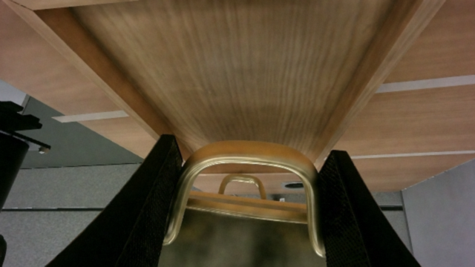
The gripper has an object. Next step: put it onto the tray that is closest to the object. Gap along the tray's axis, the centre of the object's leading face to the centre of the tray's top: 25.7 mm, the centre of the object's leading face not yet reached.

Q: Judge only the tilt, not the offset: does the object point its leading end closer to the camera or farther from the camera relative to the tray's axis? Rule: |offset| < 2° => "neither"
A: Closer
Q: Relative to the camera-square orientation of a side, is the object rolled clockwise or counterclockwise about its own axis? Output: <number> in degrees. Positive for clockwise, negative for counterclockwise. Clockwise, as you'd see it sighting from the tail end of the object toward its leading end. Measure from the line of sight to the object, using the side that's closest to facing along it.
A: 2
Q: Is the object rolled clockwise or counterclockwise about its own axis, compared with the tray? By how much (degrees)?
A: 7° clockwise
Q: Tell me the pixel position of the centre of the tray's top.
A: (244, 135)
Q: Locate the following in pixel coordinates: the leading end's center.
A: (246, 166)
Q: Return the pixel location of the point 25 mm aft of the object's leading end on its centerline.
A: (243, 199)
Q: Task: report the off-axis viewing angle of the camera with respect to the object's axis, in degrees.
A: 84
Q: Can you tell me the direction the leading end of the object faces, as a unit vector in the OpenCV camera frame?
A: [0.11, -0.97, 0.23]
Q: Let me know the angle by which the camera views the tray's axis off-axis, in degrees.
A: 66
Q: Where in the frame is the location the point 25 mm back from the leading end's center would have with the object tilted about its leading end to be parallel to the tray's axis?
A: (246, 199)
